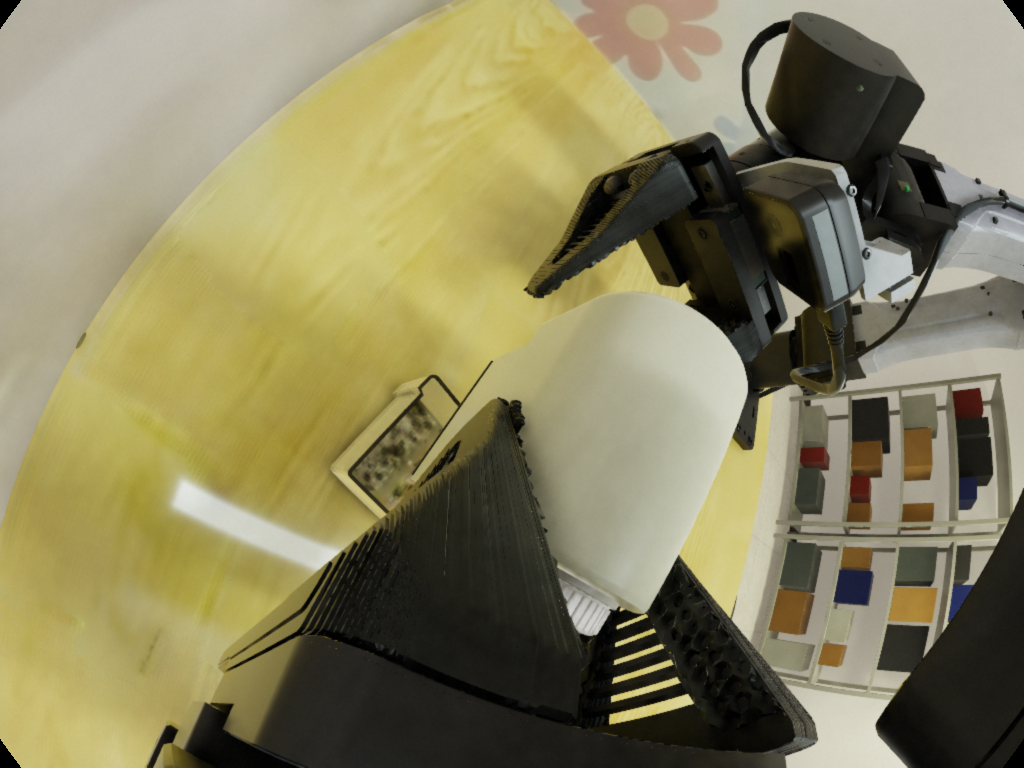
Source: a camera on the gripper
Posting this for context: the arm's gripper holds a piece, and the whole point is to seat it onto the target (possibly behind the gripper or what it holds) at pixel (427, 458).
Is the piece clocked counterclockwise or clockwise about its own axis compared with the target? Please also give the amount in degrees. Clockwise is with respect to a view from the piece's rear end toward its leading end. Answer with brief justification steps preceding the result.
Across its leading end, its midline runs from (468, 518) to (543, 401)
Matched to the target, that would run from (460, 511) to (550, 408)
So it's rolled about 9° counterclockwise
=> 9° counterclockwise
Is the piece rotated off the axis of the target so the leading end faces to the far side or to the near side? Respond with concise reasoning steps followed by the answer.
If it were straight, the piece would be seen about 38° from end-on
It's seen about 24° from end-on
Its rear end leans 38 - 24 = 14° to the near side, so its leading end points to the far side
=> far side
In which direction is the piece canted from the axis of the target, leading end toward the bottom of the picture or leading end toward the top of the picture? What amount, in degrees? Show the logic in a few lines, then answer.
Leading end at (507, 458)
50 mm back along its center line: (593, 466)
If it were straight, that would be at (627, 463)
The difference has a component of 4.1 px toward the bottom of the picture
At about 4.03 px/mm, that's 4.1 / 4.03 = 1.0 mm
Its rear end leans asin(1.0 / 50) = 1° that way, so its leading end points toward the top of the picture
=> 1° up
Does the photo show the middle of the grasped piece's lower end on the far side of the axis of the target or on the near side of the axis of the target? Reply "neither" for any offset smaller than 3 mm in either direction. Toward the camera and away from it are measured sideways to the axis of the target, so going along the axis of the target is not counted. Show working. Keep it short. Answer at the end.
Leading end at (507, 458), target at (427, 458)
Gap along the axis ≈ 41.8 mm
Pushed straight on, it lands at (446, 454)
Its miss has a component of 18.6 px to the far side
Scale that way ≈ 2.11 px/mm
Offset = 18.6 / 2.11 = 8.8 mm
=> far side
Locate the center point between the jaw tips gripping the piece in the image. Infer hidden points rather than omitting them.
(559, 471)
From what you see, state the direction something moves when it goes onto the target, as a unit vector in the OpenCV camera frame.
[-0.62, 0.10, 0.78]
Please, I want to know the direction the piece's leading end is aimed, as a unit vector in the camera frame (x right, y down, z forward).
[-0.42, 0.12, 0.90]
